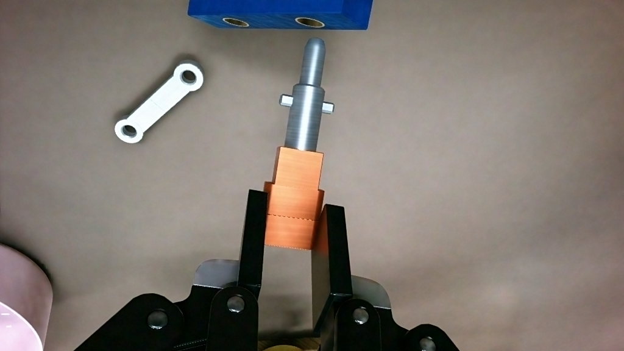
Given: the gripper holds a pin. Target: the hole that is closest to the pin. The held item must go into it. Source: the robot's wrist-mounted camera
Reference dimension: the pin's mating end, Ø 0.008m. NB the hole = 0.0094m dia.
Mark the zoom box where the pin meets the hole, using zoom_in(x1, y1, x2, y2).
zoom_in(260, 0, 380, 120)
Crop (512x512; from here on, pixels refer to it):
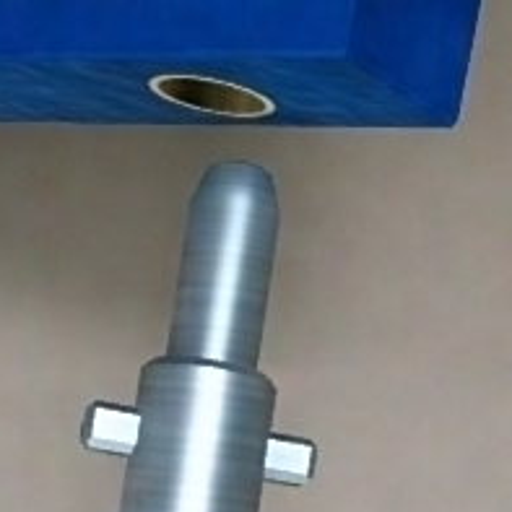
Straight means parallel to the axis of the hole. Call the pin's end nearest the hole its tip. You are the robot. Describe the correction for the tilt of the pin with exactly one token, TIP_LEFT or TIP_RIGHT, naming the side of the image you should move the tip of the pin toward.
TIP_RIGHT
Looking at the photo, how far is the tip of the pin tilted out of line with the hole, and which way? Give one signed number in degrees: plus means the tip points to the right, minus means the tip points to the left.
-2°
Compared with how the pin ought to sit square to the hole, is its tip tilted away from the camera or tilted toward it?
Away from the camera
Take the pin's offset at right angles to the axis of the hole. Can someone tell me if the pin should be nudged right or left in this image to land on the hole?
It should be nudged left.
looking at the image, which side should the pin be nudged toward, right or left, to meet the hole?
left
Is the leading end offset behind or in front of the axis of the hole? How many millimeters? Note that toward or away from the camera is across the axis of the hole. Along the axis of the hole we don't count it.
behind, 1.2 mm
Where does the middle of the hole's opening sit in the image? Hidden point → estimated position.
(211, 96)
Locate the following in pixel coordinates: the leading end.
(240, 169)
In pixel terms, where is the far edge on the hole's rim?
(209, 109)
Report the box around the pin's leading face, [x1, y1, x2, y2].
[203, 157, 278, 182]
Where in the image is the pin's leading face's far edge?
(238, 180)
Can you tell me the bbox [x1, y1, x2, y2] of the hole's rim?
[157, 77, 265, 113]
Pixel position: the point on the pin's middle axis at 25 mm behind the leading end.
(197, 457)
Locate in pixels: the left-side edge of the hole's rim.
(157, 85)
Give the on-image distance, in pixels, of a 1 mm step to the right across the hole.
11.8
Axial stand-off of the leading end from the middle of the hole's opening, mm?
5.3 mm
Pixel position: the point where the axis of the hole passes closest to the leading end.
(200, 158)
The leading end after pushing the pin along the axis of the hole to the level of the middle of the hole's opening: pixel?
(252, 108)
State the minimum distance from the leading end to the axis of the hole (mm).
3.8 mm
